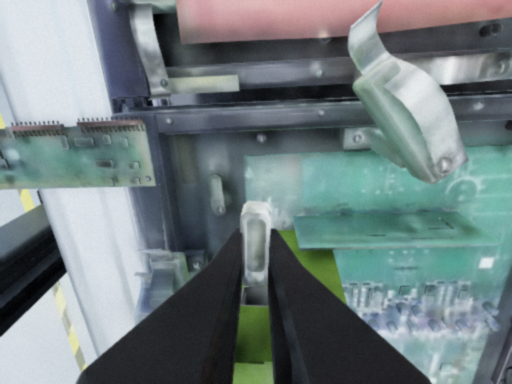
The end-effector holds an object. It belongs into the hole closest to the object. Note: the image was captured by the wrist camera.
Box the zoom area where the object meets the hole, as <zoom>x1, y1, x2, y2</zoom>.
<zoom>130, 180, 310, 360</zoom>
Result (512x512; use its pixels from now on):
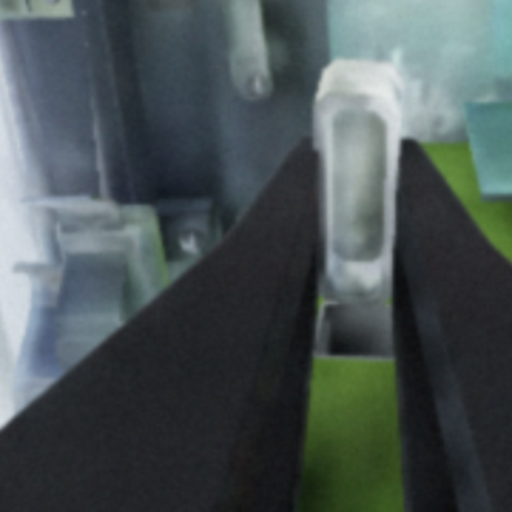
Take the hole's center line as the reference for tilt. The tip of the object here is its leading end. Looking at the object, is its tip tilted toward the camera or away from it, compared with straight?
away
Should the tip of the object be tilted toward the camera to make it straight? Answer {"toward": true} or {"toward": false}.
{"toward": true}
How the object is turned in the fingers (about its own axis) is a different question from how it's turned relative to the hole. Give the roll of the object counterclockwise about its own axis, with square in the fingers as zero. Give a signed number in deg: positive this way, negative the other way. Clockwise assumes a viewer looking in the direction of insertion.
-5
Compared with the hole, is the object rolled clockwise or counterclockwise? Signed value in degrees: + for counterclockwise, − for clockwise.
0
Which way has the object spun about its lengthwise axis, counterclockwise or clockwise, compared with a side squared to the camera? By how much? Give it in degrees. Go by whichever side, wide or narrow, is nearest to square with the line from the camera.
clockwise, 5 degrees
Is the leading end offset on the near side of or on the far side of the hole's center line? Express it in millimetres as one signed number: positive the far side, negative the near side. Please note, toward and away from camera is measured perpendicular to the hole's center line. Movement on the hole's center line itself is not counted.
-2.7
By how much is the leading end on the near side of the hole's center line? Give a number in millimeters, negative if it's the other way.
2.7
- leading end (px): (355,279)
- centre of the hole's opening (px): (358,329)
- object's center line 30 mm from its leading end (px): (360,113)
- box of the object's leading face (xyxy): [317, 253, 392, 307]
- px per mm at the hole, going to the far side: 4.4
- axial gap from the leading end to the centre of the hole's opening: 12.1 mm
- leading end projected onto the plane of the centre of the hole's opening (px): (359,341)
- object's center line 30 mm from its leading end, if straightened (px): (345,102)
